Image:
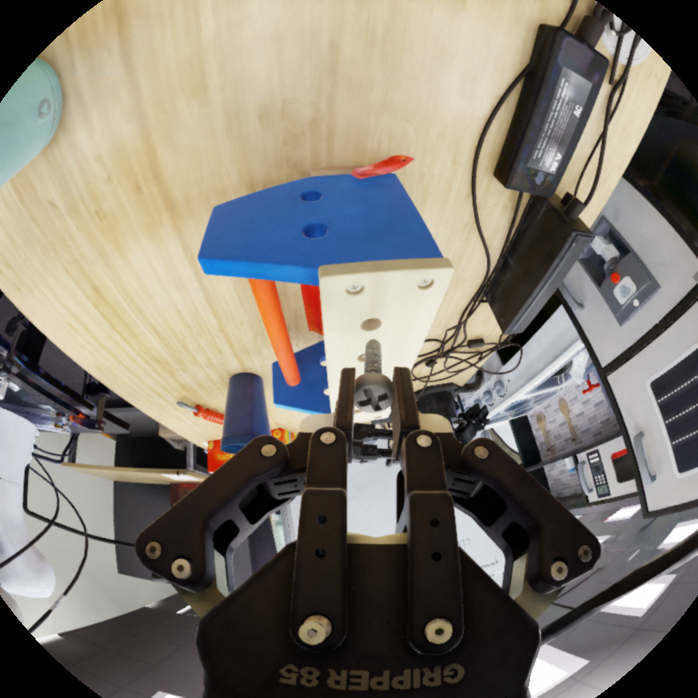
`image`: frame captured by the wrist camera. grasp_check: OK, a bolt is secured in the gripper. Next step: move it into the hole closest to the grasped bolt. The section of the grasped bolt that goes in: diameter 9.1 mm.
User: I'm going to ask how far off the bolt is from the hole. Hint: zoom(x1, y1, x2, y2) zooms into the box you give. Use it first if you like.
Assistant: zoom(330, 290, 450, 410)
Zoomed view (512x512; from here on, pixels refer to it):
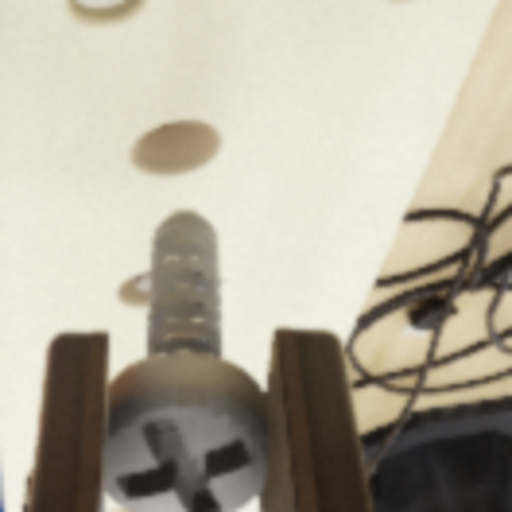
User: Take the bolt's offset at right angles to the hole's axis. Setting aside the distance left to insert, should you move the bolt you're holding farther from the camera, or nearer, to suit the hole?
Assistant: Nearer
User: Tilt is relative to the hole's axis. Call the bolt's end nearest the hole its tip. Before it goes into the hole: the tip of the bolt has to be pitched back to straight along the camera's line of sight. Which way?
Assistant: Toward the lens
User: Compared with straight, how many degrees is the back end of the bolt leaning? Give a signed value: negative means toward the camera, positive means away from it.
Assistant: -30°
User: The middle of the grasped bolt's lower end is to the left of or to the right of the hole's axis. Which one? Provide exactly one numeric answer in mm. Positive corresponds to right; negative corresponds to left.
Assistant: -1.2
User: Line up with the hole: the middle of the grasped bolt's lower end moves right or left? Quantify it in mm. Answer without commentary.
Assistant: right, 1.2 mm
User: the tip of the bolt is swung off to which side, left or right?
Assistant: right
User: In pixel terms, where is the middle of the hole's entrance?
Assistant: (176, 149)
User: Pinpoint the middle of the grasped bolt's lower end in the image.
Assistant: (185, 225)
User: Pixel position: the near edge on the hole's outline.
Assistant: (170, 125)
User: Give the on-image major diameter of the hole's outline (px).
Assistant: 88 px
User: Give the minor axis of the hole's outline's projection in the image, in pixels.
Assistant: 48 px
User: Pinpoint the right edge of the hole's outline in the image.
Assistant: (219, 139)
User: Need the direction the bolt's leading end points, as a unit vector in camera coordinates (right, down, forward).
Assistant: [0.07, -0.53, 0.84]
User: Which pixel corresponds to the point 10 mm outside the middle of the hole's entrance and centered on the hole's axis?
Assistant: (190, 210)
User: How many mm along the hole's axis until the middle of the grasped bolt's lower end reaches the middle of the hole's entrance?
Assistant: 9.0 mm
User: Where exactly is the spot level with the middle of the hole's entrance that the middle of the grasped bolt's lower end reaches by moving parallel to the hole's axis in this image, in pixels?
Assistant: (173, 171)
